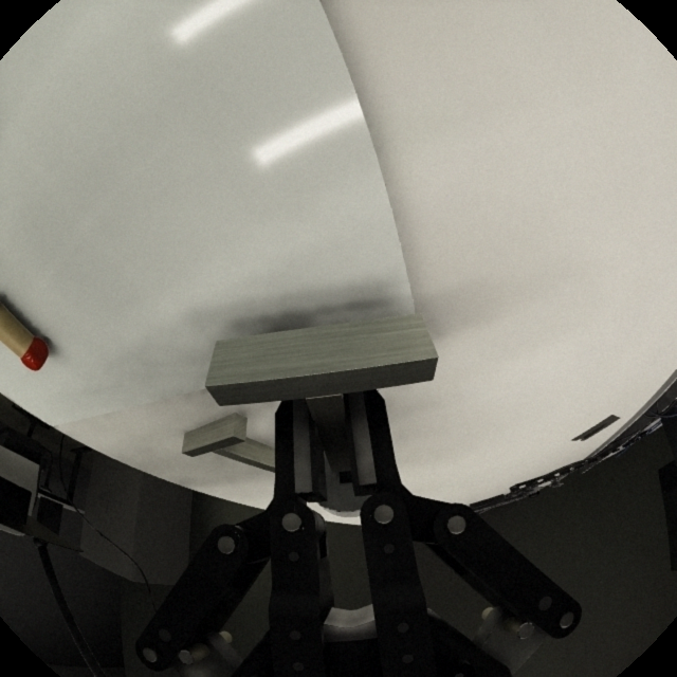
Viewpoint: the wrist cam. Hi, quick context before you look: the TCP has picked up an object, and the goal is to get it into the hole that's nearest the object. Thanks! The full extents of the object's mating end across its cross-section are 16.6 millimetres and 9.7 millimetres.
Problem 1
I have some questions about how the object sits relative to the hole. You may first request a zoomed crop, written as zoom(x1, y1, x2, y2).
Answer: zoom(250, 360, 420, 530)
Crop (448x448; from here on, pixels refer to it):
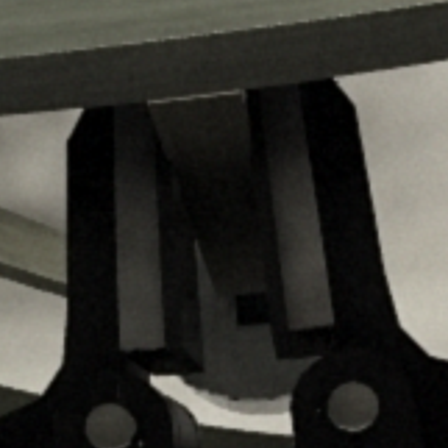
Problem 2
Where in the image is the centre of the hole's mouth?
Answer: [254, 280]
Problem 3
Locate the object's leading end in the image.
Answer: [242, 249]
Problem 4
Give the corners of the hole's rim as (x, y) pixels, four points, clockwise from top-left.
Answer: [223, 240], [278, 235], [286, 321], [228, 326]
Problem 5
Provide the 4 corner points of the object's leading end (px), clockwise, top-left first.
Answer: [210, 209], [266, 203], [276, 291], [217, 298]
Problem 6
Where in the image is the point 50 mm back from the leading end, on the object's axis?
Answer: [202, 84]
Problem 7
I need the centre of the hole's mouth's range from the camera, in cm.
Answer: 15.8 cm
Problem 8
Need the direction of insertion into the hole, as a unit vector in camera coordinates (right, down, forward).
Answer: [0.10, 0.64, 0.76]
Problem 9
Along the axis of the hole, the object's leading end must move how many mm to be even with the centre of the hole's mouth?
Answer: 22.2 mm
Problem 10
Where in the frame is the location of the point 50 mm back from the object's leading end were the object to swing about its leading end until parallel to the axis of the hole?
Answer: [201, 114]
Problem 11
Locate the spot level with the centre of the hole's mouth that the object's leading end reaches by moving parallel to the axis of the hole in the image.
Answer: [253, 283]
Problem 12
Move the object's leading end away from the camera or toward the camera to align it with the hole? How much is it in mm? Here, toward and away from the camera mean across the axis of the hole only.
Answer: away, 0.6 mm
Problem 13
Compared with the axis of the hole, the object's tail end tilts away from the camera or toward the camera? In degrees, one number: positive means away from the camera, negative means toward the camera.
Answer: 4
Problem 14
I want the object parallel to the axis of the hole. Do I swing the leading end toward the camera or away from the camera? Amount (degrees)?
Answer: away, 4°
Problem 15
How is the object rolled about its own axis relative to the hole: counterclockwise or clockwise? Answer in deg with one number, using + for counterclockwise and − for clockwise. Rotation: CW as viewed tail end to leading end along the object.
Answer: 2
